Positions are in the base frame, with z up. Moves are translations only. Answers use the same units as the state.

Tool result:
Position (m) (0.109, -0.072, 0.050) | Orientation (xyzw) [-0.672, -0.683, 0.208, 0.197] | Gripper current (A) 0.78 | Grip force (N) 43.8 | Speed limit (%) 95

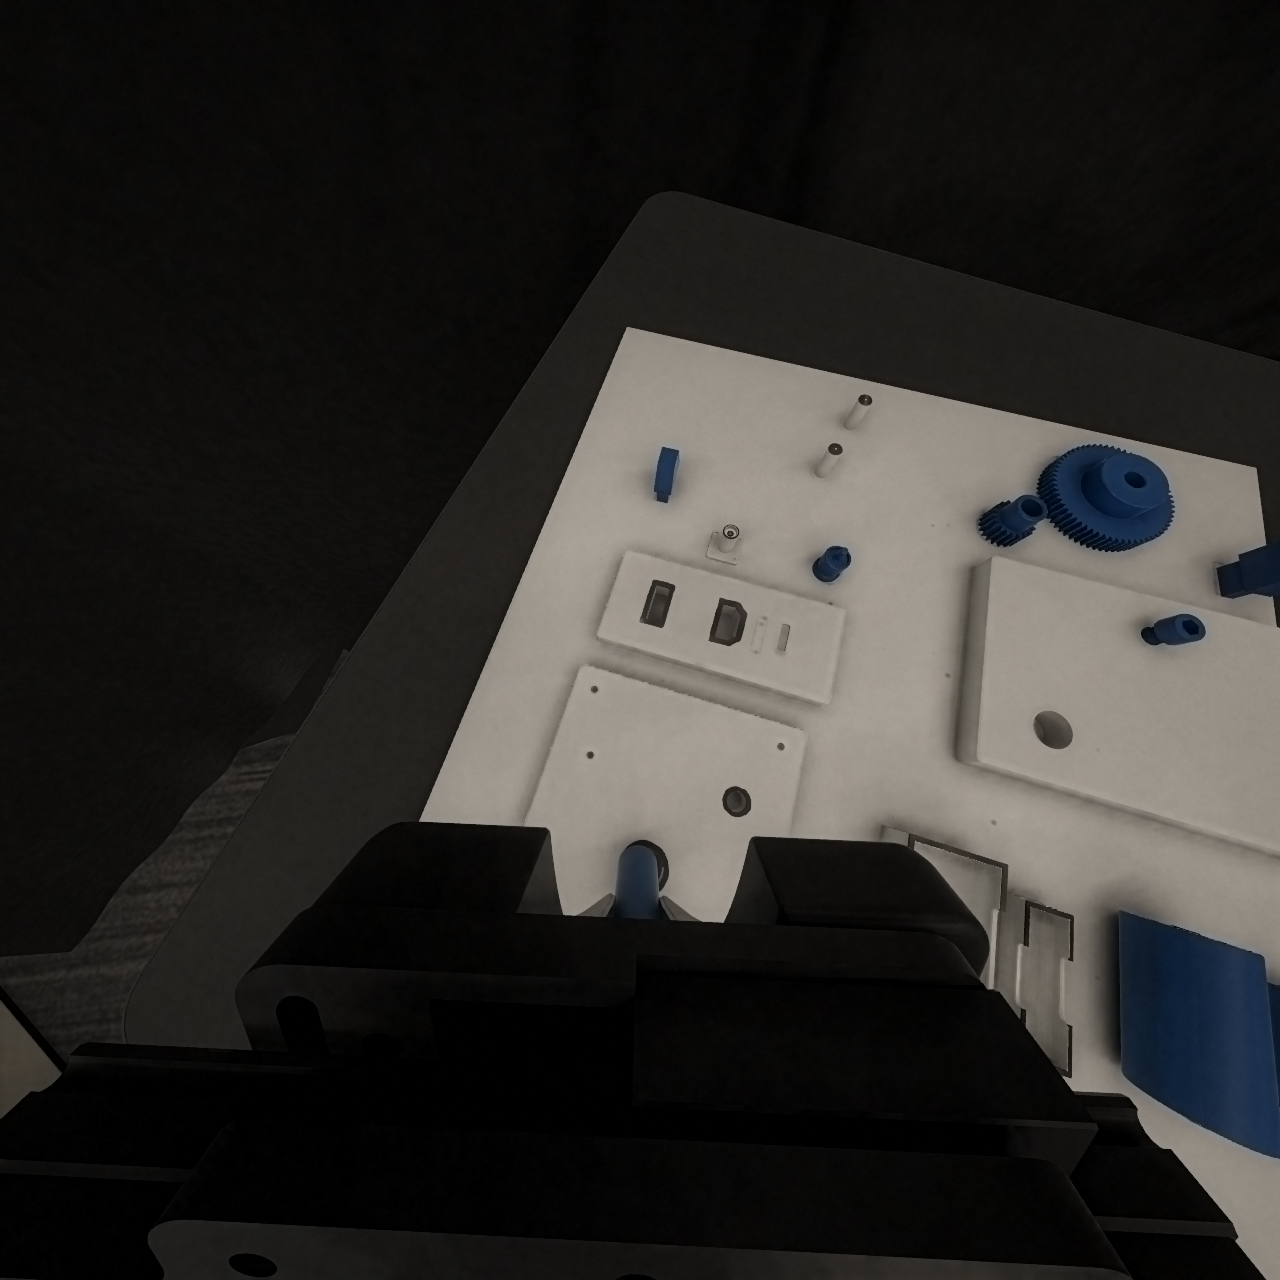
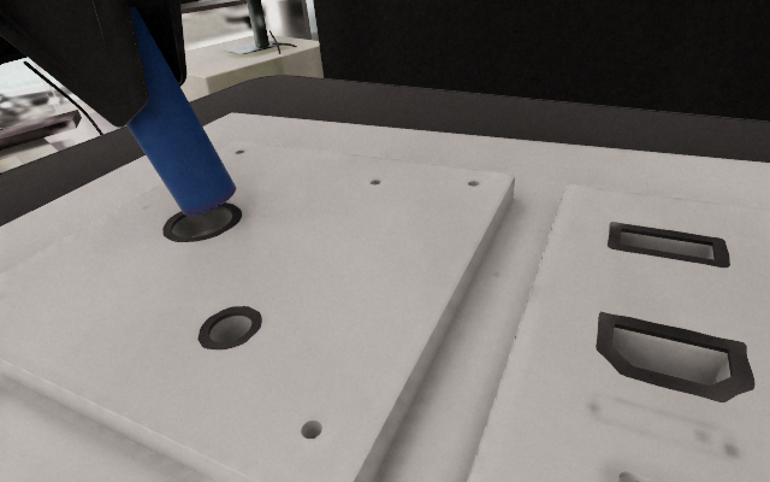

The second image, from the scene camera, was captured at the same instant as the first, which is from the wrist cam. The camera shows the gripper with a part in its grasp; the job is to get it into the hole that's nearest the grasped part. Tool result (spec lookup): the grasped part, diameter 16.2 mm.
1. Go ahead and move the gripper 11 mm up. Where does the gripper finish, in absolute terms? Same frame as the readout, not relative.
(0.109, -0.072, 0.061)
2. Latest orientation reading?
[-0.672, -0.683, 0.208, 0.197]
